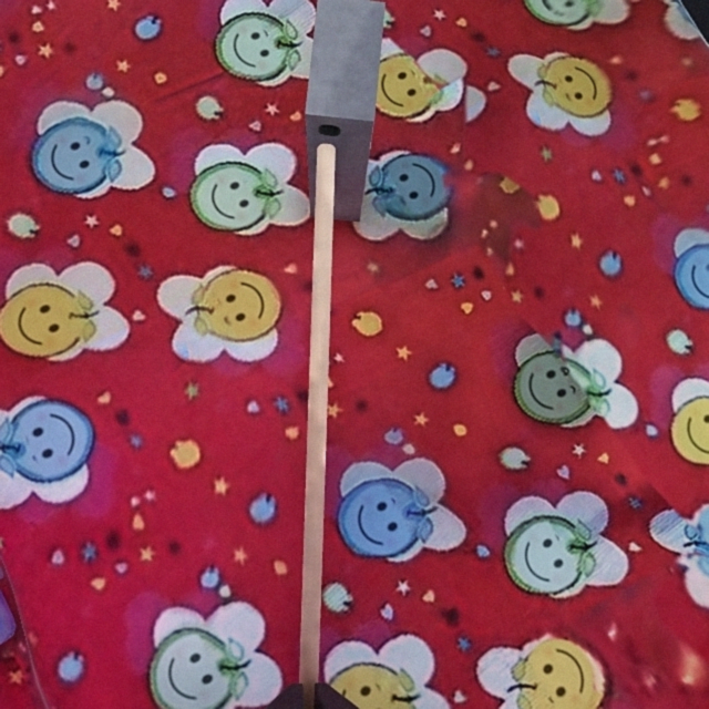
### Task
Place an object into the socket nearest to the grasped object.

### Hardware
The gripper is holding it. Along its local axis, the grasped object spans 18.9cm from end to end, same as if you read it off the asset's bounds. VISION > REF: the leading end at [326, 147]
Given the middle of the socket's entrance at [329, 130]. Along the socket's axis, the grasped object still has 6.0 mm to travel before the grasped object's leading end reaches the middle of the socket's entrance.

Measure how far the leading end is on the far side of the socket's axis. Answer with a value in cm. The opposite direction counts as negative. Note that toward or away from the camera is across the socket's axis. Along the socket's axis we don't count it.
-0.23
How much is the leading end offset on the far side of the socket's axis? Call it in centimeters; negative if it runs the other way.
-0.23
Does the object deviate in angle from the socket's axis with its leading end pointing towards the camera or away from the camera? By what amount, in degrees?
0°
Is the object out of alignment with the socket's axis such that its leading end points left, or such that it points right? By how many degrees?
Left, 4°
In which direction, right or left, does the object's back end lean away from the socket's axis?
Right
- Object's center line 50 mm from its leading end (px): [320, 335]
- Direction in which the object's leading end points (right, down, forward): [0.02, -0.98, 0.18]
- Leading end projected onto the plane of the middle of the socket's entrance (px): [328, 126]
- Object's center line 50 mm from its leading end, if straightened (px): [306, 334]
